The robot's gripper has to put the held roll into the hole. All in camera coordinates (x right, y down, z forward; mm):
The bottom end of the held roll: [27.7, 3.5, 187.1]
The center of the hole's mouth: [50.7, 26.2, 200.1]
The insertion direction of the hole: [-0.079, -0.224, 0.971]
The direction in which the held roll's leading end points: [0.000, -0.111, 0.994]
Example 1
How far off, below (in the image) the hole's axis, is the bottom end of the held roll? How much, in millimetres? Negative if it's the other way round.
-25.0
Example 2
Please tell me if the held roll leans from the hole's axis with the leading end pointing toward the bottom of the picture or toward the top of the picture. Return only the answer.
down
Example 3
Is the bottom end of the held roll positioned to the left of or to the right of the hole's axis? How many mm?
left, 23.5 mm
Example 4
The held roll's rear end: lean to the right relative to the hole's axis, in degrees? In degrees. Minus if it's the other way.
-5
